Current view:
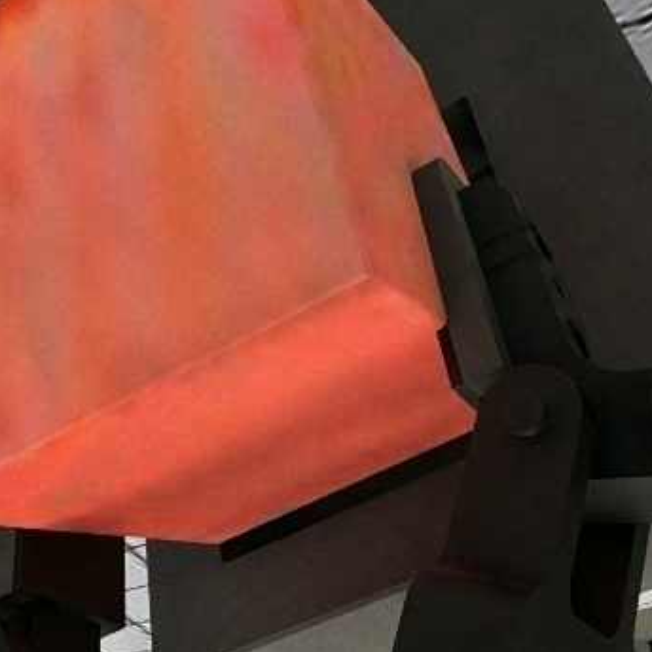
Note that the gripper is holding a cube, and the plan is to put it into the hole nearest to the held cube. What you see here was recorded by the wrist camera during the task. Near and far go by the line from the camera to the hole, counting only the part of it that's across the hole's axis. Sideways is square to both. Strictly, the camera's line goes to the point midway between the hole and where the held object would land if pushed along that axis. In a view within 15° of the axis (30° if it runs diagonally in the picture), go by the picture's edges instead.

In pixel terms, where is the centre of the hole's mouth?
(344, 320)
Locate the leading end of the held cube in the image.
(316, 302)
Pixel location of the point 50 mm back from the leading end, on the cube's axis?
(155, 214)
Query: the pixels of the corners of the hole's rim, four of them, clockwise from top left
(181, 263), (465, 95), (585, 405), (212, 569)
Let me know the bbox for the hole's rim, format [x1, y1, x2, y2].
[181, 95, 585, 569]
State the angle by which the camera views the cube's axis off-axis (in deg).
32.8°
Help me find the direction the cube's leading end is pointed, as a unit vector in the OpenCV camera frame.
[0.49, 0.31, 0.81]
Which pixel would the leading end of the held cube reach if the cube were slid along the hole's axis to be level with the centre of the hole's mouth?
(343, 322)
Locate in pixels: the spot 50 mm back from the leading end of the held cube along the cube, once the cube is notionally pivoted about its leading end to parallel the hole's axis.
(135, 168)
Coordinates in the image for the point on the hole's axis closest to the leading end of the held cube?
(317, 300)
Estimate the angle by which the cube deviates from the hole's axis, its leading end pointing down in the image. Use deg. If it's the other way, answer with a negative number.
-4.3
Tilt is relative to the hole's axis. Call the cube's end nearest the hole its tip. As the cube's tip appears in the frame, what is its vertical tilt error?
Tip tilted up
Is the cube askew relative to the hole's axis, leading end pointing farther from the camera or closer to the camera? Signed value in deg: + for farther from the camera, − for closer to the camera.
11.2
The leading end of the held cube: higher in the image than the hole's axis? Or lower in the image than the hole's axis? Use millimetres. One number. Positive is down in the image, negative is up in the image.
0.5
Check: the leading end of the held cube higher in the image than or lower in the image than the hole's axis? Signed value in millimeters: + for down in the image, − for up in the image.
0.5
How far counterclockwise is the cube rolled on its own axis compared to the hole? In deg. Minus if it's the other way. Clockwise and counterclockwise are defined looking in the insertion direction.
0.6
